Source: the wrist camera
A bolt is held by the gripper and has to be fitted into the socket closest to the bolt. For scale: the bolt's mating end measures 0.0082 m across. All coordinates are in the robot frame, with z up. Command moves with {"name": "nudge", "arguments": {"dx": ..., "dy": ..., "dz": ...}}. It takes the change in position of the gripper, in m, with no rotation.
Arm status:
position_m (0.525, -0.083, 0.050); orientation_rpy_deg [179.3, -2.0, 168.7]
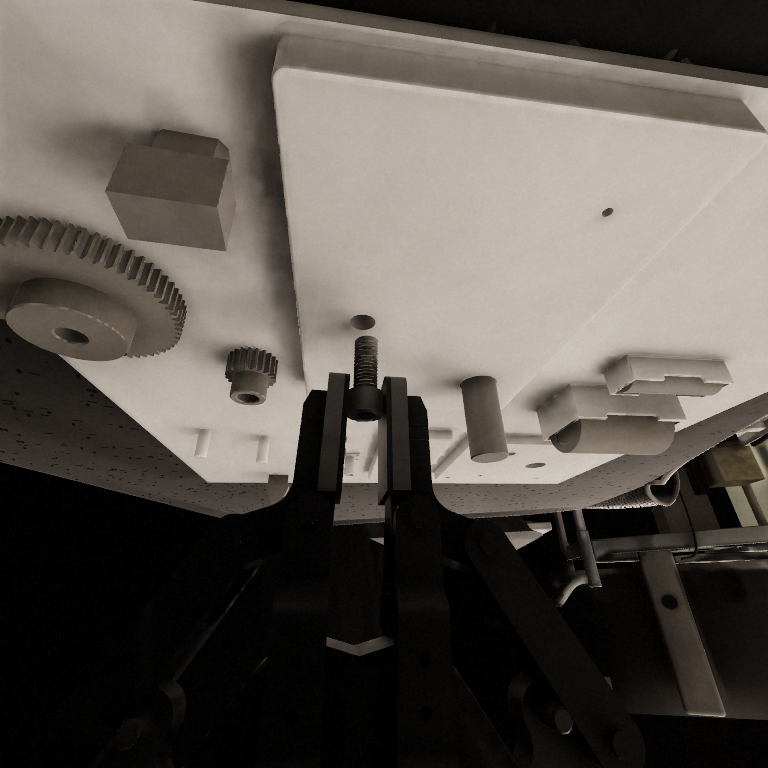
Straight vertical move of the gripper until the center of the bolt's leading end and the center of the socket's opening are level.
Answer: {"name": "nudge", "arguments": {"dx": 0.000, "dy": 0.000, "dz": -0.006}}
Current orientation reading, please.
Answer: [179.3, -2.0, 168.7]
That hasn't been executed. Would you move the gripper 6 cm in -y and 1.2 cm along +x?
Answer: {"name": "nudge", "arguments": {"dx": 0.012, "dy": -0.060, "dz": 0.000}}
